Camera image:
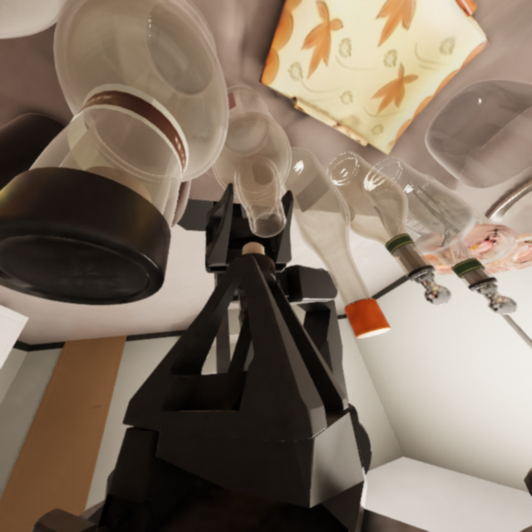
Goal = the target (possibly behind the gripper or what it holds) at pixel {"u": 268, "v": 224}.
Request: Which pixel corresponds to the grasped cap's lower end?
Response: (253, 248)
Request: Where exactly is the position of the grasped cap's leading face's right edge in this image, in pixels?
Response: (264, 247)
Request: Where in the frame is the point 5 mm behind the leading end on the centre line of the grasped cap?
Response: (253, 254)
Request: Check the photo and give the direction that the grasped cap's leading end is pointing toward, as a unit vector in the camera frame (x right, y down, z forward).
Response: [-0.04, -0.82, 0.58]
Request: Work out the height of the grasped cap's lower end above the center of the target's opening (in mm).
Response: 25.8 mm
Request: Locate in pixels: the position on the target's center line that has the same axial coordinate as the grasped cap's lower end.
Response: (274, 249)
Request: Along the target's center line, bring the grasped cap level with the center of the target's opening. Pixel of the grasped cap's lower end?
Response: (249, 223)
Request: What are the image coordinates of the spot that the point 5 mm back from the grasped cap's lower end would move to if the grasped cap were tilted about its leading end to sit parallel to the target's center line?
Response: (254, 254)
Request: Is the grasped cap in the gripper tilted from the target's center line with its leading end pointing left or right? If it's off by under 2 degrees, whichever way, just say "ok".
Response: Right
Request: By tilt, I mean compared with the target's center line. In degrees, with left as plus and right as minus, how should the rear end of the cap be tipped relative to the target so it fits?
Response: -7°
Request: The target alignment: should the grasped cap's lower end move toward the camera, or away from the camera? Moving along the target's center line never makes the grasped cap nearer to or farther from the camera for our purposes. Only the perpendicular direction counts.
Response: Away
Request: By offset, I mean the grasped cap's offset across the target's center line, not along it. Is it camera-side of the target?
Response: Yes.
